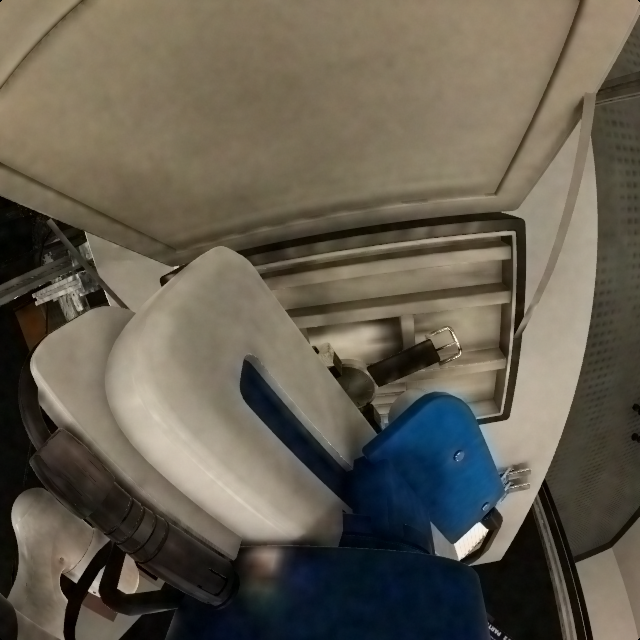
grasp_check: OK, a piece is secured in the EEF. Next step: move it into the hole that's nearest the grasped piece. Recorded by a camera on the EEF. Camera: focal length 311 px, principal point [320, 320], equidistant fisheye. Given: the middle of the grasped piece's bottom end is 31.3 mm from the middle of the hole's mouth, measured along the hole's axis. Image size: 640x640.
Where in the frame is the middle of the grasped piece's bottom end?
[349, 381]
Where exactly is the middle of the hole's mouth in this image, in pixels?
[353, 351]
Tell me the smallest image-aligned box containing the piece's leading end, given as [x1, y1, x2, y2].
[321, 357, 377, 402]
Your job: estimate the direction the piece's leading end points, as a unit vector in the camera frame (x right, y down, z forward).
[0.19, -0.43, 0.88]
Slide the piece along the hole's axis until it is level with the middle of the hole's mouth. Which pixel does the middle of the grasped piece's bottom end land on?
[352, 354]
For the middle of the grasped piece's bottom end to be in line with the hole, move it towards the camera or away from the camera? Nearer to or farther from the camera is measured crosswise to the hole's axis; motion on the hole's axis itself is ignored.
Towards
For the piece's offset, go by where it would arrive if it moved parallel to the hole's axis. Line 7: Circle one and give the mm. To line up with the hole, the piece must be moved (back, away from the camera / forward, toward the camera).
Forward, toward the camera, 2 mm
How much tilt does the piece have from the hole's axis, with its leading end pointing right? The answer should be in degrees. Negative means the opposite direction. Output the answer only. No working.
2
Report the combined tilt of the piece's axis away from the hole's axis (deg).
3
